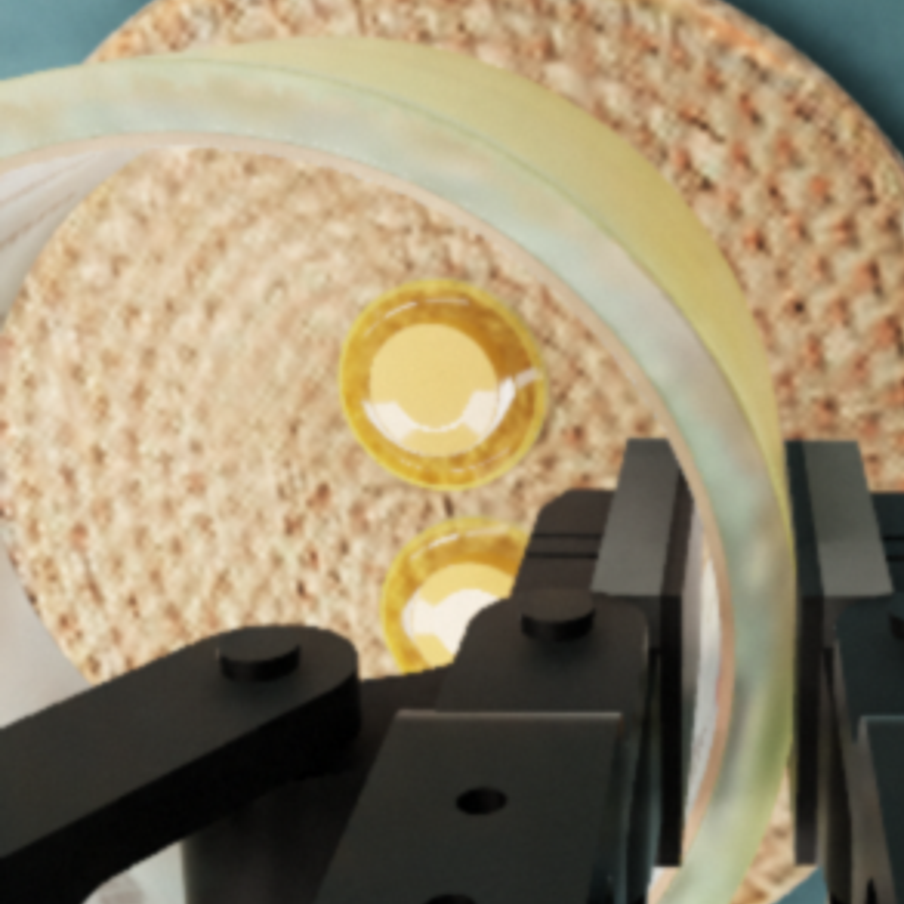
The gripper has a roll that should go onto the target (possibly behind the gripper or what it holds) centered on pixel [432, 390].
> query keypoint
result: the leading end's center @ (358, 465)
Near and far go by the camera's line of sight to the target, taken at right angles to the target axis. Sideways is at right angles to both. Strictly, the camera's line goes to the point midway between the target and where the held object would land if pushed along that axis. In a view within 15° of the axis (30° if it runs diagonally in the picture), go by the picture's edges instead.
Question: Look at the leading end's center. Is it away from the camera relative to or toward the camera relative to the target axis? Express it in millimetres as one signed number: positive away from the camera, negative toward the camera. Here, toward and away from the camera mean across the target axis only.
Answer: -13

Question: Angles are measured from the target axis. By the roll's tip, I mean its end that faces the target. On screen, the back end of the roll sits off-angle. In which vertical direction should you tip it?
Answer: Up

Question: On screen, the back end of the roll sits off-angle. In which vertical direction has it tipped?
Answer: Down

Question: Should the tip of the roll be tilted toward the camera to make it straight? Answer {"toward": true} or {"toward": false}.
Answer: {"toward": true}

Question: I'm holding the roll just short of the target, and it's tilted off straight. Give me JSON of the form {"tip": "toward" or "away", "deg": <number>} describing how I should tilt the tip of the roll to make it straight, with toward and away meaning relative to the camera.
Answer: {"tip": "toward", "deg": 9}
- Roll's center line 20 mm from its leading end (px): (313, 523)
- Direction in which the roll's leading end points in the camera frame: [-0.04, -0.22, 0.98]
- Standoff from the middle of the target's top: 55 mm
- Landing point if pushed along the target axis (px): (518, 365)
